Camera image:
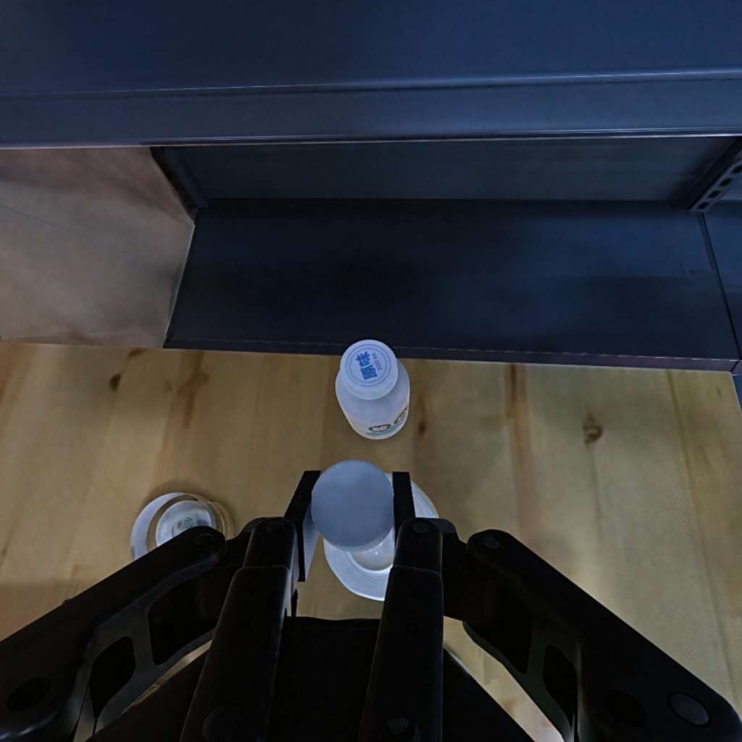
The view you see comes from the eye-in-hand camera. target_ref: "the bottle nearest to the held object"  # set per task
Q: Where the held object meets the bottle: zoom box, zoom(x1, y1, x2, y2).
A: zoom(230, 410, 440, 620)
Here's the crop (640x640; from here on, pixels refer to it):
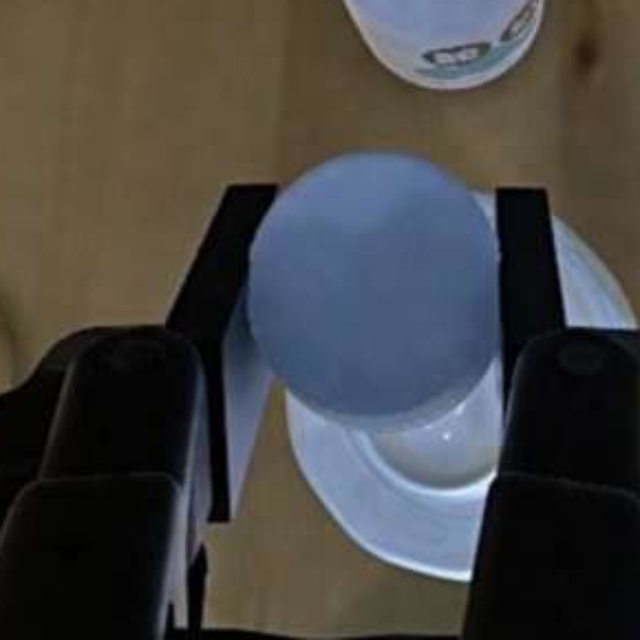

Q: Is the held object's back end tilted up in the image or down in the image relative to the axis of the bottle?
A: up

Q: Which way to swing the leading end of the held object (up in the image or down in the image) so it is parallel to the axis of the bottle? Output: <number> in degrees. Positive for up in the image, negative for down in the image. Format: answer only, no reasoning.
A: 9.4

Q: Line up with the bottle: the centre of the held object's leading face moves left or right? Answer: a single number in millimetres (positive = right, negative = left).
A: 5.9

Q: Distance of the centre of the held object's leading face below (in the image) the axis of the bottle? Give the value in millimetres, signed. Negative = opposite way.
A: -11.3
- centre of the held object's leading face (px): (384, 300)
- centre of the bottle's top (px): (440, 392)
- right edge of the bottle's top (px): (534, 393)
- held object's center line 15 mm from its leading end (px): (371, 274)
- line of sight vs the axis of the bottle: 4.2°
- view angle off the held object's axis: 12.0°
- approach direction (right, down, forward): [0.07, 0.34, 0.94]

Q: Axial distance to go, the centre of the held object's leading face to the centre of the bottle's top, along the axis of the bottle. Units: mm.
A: Can't tell exactly from nearly end-on: about 8 to 27 mm. A look from the side would settle it.
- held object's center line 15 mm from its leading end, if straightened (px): (370, 297)
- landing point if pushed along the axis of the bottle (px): (397, 303)
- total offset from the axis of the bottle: 12.7 mm
